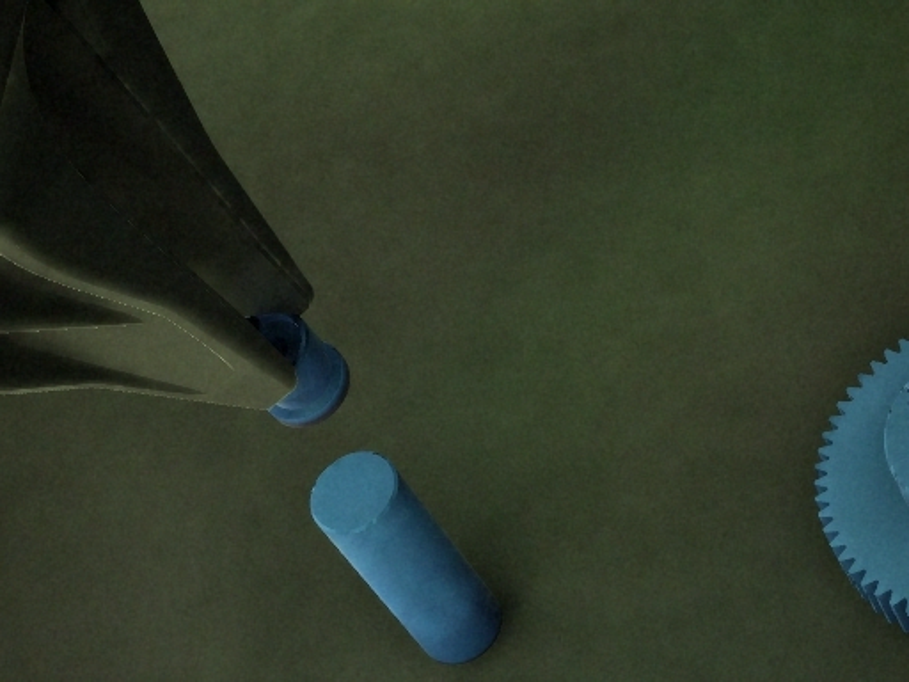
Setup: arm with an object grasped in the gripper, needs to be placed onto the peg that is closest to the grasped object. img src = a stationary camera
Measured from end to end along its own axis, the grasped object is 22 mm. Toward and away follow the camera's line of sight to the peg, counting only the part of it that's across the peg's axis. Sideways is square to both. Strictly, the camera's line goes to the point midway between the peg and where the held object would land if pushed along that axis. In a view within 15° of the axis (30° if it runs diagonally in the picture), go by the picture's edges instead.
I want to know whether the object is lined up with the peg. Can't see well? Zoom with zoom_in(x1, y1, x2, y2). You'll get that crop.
zoom_in(230, 270, 510, 550)
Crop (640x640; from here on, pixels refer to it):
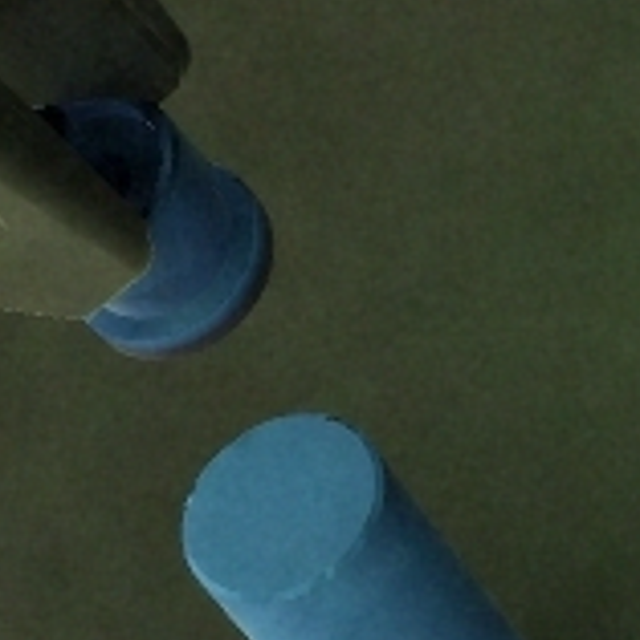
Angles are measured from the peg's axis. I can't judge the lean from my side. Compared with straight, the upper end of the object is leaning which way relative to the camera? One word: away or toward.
toward
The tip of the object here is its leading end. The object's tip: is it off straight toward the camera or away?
Away, by 6°.
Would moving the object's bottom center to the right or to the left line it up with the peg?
left
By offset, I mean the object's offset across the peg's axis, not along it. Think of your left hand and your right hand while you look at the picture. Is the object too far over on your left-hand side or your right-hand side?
It's too far over on the right-hand side.
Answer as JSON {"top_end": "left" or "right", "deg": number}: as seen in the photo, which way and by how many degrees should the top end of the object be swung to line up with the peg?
{"top_end": "right", "deg": 4}
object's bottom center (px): (181, 268)
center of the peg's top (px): (279, 504)
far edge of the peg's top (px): (227, 438)
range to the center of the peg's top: 41.1 cm
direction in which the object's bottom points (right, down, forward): [0.37, 0.43, 0.82]
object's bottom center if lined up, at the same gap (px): (114, 302)
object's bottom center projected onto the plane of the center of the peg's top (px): (342, 472)
